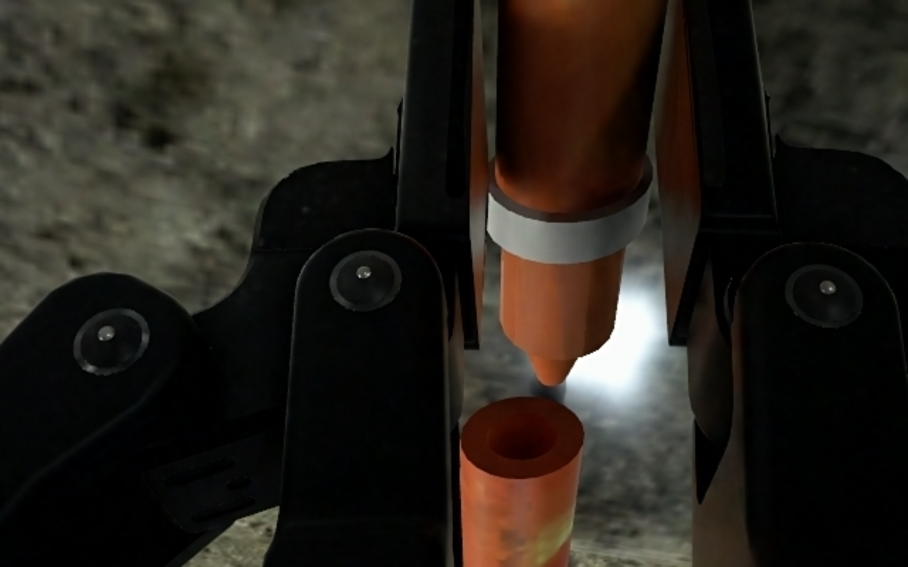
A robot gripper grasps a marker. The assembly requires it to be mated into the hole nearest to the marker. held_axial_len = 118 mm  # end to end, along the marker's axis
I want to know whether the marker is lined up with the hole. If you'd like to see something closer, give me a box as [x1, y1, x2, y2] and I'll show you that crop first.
[330, 107, 790, 567]
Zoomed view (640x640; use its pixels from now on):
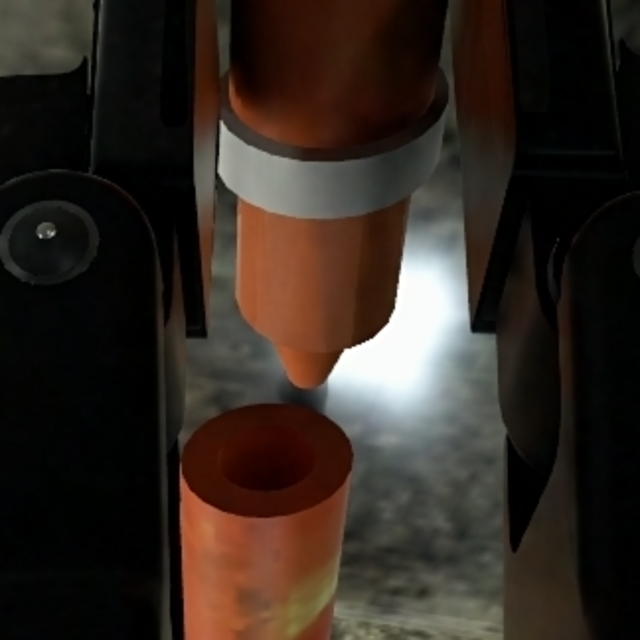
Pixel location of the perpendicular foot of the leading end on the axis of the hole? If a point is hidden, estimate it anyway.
[273, 353]
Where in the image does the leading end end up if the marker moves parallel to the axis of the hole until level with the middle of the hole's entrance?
[300, 480]
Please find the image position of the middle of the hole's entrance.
[267, 458]
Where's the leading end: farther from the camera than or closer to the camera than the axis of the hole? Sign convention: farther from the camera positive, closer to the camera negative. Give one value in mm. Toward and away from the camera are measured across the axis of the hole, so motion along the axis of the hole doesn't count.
-3.0
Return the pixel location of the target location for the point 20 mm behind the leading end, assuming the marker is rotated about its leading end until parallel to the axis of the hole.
[321, 212]
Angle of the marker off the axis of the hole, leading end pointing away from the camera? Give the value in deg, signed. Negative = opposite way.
+8
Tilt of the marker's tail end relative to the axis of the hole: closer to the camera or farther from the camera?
Closer
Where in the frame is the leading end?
[308, 374]
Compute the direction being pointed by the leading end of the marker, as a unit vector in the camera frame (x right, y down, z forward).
[0.02, 0.73, 0.68]
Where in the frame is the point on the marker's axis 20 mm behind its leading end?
[320, 230]
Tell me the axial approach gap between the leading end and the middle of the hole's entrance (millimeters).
15.2
